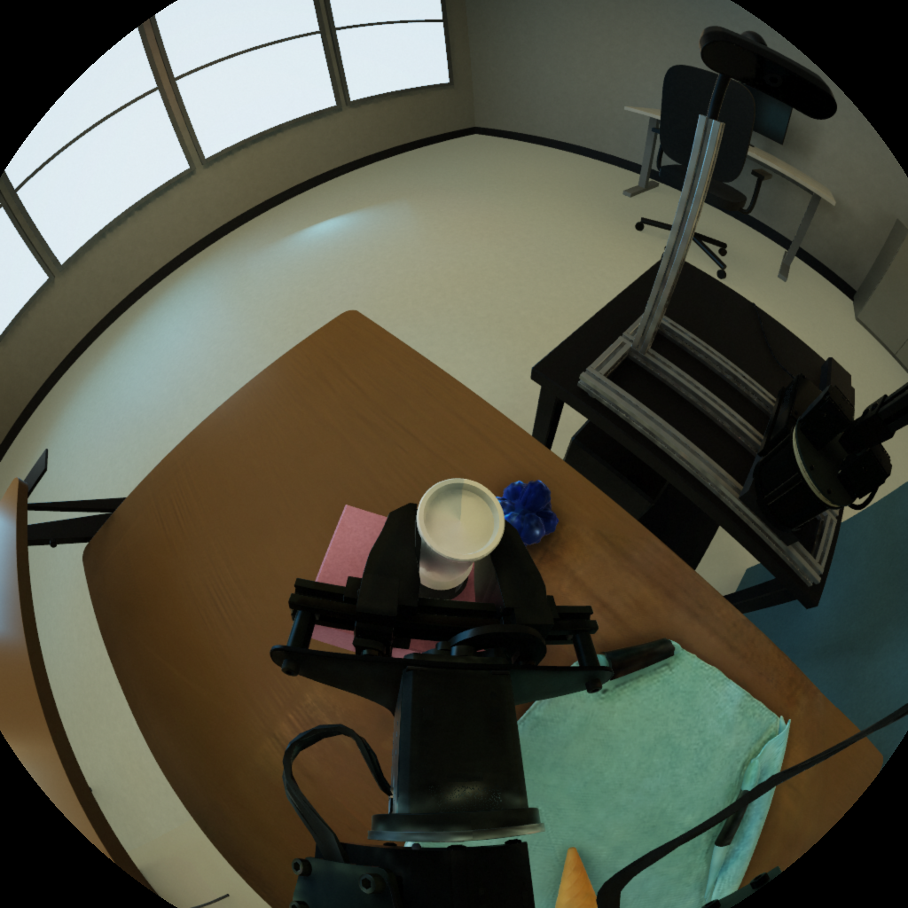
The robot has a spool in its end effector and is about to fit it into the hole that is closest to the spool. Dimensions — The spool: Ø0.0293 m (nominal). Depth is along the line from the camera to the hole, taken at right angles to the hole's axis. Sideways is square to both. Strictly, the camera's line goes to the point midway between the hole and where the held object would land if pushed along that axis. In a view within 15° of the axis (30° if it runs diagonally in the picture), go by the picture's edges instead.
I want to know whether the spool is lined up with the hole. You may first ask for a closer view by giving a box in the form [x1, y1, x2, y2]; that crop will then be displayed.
[340, 450, 530, 640]
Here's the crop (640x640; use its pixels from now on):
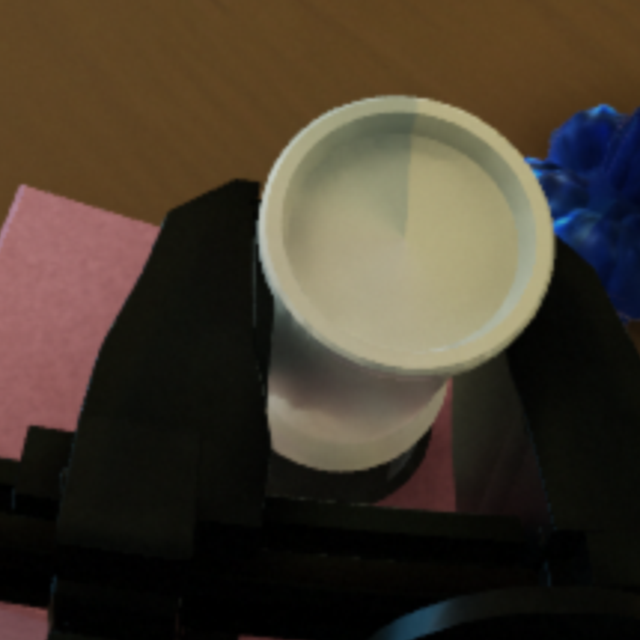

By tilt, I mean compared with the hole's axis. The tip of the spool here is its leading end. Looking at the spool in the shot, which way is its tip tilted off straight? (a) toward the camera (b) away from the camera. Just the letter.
b

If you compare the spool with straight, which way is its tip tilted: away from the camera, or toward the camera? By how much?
Away from the camera, 15 degrees

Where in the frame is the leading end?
(337, 364)

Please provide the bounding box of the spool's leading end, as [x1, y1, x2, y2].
[226, 261, 445, 471]

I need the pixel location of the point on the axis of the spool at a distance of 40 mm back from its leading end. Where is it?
(393, 261)

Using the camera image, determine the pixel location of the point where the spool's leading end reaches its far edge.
(384, 273)

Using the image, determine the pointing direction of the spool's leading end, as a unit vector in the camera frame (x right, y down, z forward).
[-0.18, 0.52, 0.84]

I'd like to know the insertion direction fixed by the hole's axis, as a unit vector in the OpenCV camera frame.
[-0.28, 0.69, 0.66]

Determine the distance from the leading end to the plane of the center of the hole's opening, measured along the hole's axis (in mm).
10.2 mm

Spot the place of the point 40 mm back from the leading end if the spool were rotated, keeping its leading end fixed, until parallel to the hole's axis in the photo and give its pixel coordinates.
(429, 185)

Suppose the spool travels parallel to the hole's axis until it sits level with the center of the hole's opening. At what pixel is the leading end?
(319, 398)
